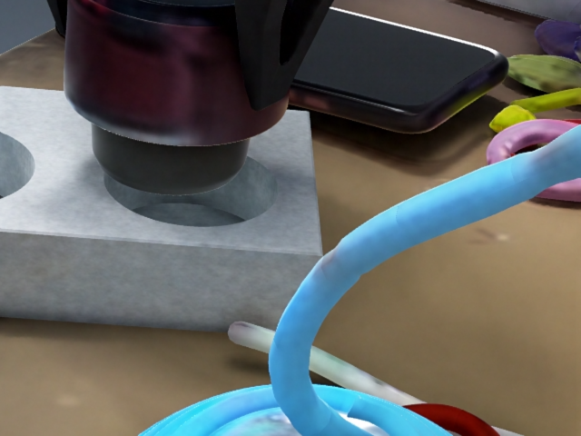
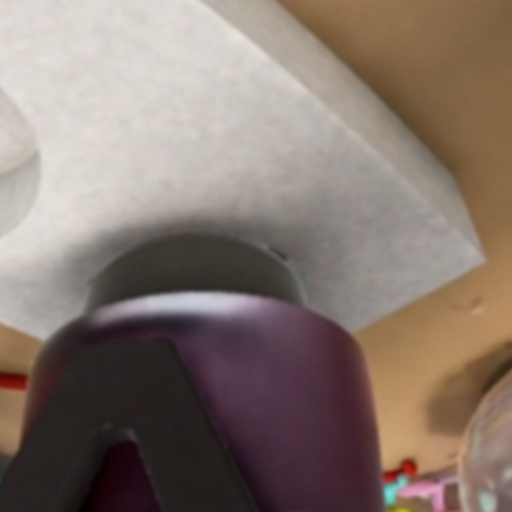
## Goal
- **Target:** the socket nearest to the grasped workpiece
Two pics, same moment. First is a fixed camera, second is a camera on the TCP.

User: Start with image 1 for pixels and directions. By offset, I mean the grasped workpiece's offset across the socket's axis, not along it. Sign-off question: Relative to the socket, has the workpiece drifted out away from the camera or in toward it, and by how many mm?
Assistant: Out away from the camera, 7 mm
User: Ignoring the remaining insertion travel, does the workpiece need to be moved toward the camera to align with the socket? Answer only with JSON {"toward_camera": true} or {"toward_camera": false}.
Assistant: {"toward_camera": true}
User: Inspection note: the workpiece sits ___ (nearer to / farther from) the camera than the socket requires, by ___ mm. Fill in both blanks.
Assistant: Farther from, 7 mm
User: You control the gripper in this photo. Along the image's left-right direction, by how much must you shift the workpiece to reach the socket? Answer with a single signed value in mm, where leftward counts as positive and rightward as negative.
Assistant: -8 mm
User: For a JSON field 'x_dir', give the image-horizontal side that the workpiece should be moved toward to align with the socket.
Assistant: right
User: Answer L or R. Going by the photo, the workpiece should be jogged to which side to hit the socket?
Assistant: R
